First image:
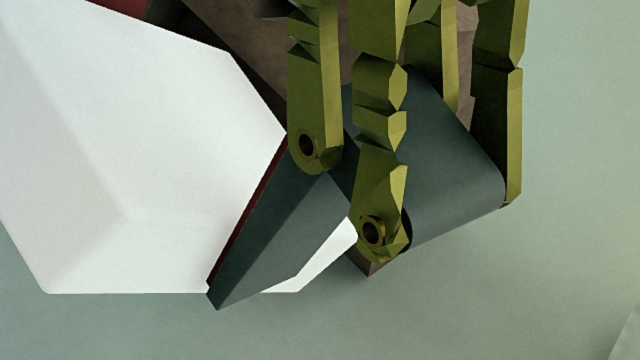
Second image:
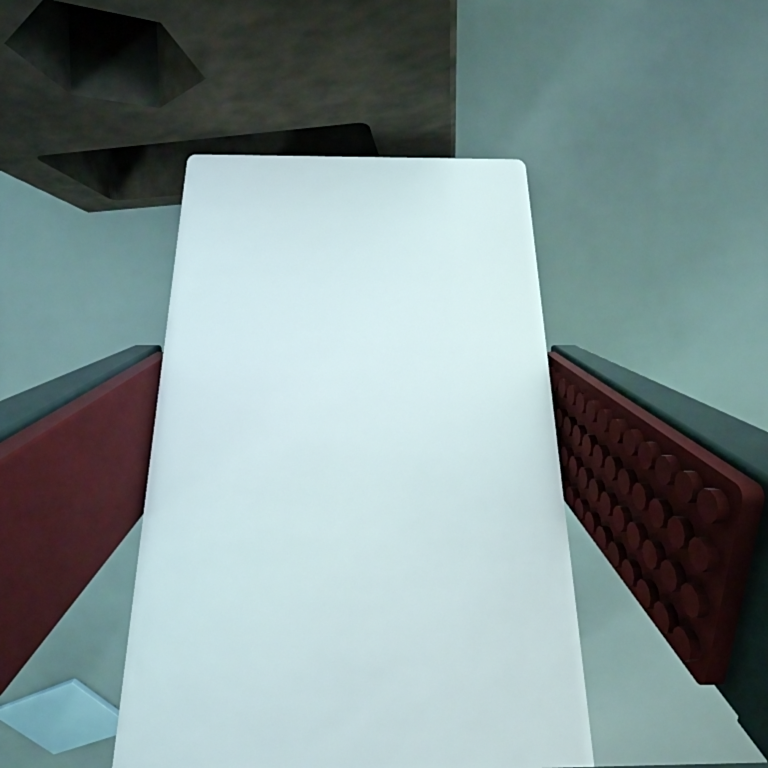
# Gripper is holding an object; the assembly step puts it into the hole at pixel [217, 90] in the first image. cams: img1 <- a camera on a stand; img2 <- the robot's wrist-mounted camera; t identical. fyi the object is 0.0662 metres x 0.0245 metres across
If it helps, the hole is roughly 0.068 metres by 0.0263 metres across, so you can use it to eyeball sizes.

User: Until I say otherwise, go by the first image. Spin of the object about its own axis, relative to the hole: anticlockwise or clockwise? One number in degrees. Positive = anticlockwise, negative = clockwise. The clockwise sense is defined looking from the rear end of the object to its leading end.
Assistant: -10

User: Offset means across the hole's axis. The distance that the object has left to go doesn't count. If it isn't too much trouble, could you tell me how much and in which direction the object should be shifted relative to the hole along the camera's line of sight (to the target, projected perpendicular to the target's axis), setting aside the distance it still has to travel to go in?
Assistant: 17.5 mm away from the camera

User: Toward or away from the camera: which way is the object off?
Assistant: Toward the camera

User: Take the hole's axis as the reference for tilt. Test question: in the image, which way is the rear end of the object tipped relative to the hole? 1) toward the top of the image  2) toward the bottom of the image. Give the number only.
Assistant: 1

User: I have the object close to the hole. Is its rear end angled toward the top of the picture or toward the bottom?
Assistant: Top

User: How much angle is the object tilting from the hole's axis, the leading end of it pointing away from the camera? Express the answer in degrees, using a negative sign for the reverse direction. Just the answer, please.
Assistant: 14

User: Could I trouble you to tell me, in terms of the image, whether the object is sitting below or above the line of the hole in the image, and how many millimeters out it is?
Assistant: Below, 23.5 mm

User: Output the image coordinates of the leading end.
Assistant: (262, 169)

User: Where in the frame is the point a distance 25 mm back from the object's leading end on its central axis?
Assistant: (215, 160)

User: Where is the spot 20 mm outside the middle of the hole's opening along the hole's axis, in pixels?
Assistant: (167, 97)

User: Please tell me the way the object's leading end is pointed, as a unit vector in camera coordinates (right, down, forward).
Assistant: [0.43, 0.08, 0.90]

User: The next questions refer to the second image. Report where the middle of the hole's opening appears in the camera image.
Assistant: (221, 167)

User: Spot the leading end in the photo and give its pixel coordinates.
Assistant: (358, 193)

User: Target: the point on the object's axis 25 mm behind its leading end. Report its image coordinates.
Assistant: (358, 297)

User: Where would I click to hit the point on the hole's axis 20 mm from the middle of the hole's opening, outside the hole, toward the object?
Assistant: (225, 259)

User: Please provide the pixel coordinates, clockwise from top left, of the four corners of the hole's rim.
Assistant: (31, 156), (368, 121), (385, 176), (113, 200)

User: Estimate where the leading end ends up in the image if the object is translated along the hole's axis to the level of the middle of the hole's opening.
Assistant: (357, 161)

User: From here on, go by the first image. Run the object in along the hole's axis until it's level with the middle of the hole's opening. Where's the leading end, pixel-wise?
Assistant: (278, 166)
